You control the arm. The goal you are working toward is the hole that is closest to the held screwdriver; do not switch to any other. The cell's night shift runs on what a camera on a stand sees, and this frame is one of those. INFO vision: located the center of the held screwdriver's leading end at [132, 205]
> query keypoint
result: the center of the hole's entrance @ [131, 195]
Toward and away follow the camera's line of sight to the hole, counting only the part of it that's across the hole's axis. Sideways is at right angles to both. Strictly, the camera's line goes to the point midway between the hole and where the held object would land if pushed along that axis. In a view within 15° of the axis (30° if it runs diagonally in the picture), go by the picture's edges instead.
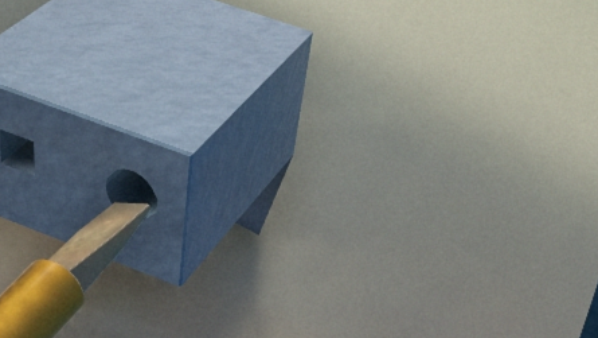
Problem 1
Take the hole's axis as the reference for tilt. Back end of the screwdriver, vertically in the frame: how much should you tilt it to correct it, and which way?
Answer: 3°, up
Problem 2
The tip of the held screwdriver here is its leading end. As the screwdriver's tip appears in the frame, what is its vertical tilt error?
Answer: Tip tilted up
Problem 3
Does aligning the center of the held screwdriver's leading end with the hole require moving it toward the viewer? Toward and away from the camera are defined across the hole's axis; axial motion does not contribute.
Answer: No
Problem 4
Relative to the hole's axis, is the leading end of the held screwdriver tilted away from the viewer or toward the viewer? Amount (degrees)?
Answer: Toward, 9 degrees
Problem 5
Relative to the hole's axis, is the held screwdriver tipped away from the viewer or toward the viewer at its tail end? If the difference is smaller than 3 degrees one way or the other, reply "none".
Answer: Away
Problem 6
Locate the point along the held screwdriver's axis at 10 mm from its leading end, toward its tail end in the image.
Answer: [87, 256]
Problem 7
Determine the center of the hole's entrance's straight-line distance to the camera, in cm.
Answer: 14.8 cm
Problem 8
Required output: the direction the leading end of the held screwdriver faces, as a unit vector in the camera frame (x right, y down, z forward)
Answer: [0.46, -0.68, 0.56]
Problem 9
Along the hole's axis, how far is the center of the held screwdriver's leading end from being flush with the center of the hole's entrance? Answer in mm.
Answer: 5 mm
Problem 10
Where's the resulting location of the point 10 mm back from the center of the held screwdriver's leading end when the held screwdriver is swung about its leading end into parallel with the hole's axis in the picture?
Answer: [90, 247]
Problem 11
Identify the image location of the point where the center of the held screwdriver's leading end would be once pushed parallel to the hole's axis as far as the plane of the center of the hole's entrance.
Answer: [151, 186]
